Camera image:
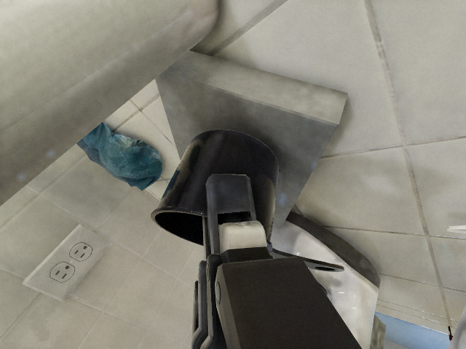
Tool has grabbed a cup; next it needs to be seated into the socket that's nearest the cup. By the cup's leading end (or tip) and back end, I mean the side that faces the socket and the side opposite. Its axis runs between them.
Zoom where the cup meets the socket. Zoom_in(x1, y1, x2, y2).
zoom_in(150, 0, 380, 230)
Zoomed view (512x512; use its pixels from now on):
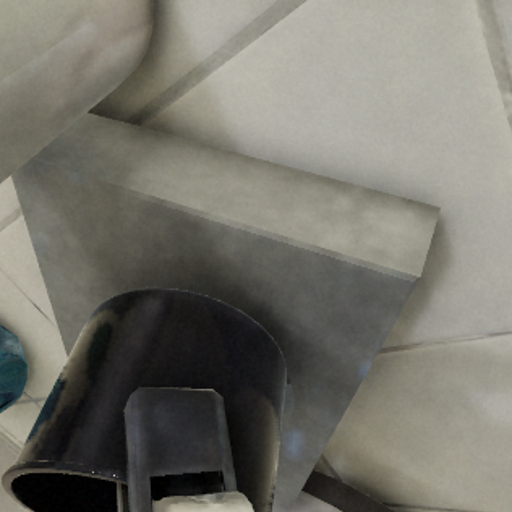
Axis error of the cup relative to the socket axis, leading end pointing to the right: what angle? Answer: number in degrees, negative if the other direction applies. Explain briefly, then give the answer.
Leading end at (185, 355)
10 mm back along its center line: (178, 379)
If it were straight, that would be at (172, 376)
The difference has a component of 6.5 px to the right
At about 2.97 px/mm, that's 6.5 / 2.97 = 2.2 mm
Its back end leans asin(2.2 / 10) = 13° that way, so its leading end points to the left
Final answer: -13
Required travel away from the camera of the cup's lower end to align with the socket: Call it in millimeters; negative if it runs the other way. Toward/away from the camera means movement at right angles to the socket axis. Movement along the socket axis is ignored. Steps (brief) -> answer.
Leading end at (185, 355), socket at (197, 375)
Gap along the axis ≈ 8.8 mm
Pushed straight in, it lands at (196, 338)
Its miss has a component of 31.3 px nearer to the camera
Scale that way ≈ 1.52 px/mm
Offset = 31.3 / 1.52 = 20.6 mm
Final answer: 20.6
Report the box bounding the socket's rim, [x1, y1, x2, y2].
[112, 297, 293, 436]
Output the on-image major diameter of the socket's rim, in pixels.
200 px
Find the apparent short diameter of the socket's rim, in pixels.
111 px
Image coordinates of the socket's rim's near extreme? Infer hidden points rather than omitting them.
(233, 320)
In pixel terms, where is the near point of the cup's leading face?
(218, 295)
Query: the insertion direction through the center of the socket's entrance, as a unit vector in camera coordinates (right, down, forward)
[0.44, -0.74, 0.51]
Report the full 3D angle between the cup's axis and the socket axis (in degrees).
13 degrees
